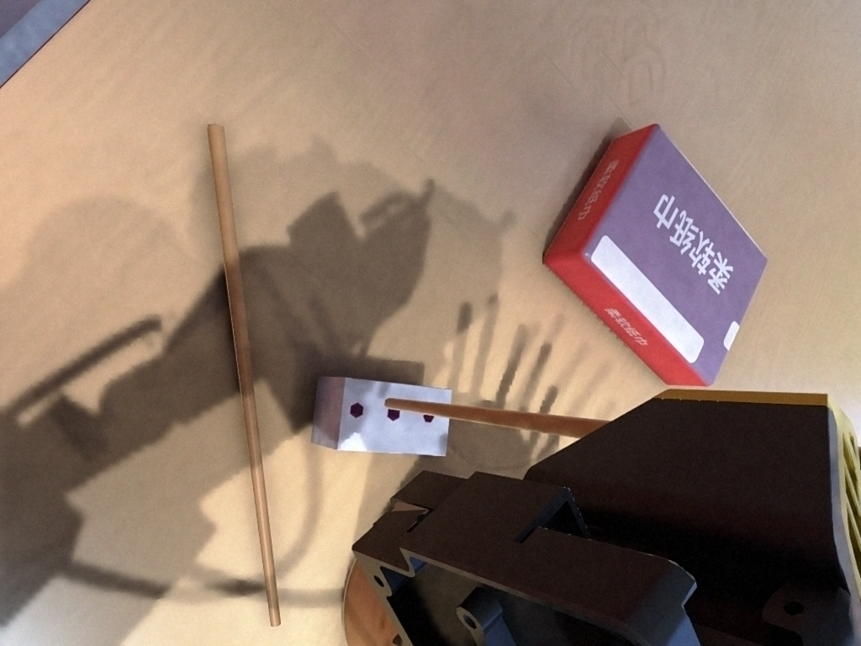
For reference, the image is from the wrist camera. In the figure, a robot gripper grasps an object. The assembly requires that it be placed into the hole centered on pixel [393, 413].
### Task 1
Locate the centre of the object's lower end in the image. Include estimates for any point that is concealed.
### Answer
[388, 403]

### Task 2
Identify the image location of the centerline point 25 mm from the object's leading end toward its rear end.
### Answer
[420, 407]

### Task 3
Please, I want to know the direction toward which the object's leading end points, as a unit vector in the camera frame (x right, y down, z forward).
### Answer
[-0.56, 0.03, 0.83]

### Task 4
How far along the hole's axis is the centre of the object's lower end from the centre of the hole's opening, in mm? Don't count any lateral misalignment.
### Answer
9 mm

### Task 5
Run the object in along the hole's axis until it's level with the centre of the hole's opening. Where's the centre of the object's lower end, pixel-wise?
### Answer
[379, 402]

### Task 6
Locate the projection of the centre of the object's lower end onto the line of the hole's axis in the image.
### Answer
[403, 414]

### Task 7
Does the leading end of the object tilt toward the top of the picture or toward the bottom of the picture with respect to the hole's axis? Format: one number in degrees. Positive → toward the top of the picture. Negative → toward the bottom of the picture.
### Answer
1

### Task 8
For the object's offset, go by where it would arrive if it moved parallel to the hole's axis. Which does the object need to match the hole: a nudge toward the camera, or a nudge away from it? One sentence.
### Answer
It needs a nudge away from the camera.

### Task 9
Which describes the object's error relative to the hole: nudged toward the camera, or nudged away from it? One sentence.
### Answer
It's nudged toward the camera.

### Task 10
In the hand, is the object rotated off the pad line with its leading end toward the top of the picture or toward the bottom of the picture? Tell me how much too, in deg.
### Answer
0°

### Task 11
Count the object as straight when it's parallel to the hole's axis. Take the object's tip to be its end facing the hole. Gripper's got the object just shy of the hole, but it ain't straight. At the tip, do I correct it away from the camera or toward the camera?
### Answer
Away

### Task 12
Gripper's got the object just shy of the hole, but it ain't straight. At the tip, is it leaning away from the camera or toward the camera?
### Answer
Toward

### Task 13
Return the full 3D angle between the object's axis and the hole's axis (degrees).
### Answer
4
